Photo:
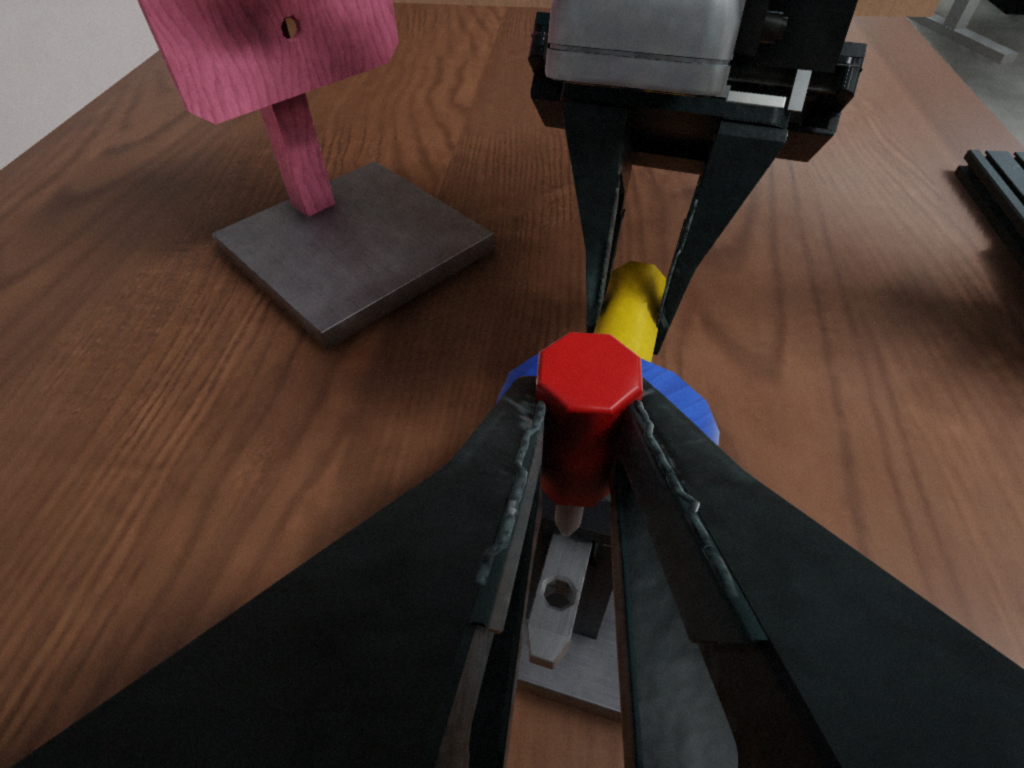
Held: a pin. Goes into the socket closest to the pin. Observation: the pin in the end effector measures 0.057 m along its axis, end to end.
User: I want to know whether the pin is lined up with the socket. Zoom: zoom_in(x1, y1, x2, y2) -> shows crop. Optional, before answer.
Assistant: zoom_in(450, 440, 670, 660)
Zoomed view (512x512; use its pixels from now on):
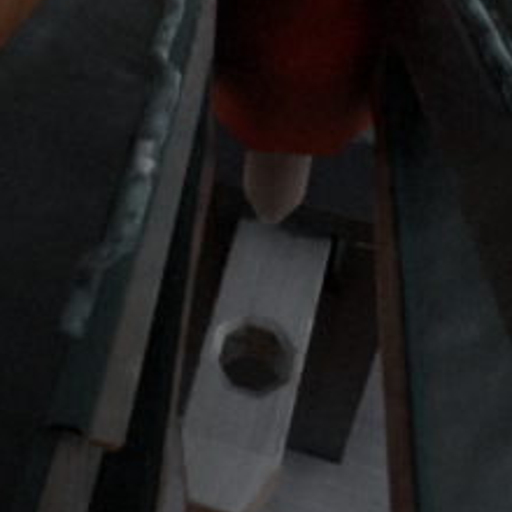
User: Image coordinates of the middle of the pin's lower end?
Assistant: (270, 212)
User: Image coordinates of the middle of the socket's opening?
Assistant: (252, 354)
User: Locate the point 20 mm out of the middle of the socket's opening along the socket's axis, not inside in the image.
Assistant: (263, 277)
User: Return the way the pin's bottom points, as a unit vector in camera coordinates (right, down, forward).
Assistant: [0.01, 0.61, 0.79]
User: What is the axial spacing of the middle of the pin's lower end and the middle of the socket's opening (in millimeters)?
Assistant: 28.3 mm
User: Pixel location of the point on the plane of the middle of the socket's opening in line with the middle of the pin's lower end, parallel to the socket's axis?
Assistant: (253, 329)
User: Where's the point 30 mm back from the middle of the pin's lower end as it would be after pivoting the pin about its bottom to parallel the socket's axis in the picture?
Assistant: (295, 37)
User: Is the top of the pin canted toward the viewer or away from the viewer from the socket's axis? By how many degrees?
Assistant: toward, 3°
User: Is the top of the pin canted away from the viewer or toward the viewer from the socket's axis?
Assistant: toward
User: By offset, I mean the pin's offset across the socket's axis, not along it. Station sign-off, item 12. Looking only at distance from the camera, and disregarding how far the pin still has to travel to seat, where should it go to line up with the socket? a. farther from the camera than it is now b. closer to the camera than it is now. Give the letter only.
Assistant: b
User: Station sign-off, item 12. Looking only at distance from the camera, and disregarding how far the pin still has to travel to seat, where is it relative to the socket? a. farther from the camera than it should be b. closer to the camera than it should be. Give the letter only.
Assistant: a
